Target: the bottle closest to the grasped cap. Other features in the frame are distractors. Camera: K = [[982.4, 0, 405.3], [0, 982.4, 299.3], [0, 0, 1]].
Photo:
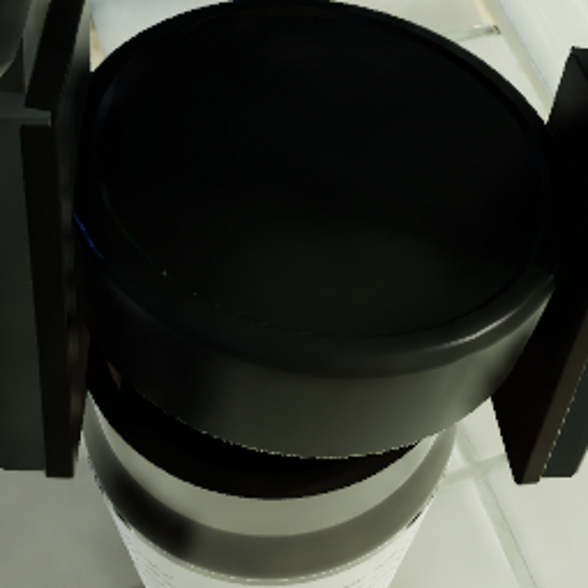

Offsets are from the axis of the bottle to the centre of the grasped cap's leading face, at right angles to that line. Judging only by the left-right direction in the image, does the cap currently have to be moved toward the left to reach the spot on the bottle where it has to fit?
Yes
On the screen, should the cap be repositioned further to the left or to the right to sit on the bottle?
It should be repositioned further to the left.
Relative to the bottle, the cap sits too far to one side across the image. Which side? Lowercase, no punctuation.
right
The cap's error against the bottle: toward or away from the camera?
Away
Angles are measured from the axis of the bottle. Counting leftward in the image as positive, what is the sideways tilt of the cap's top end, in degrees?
-4°
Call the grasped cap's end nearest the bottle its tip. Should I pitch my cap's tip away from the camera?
Yes.
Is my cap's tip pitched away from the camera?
No.
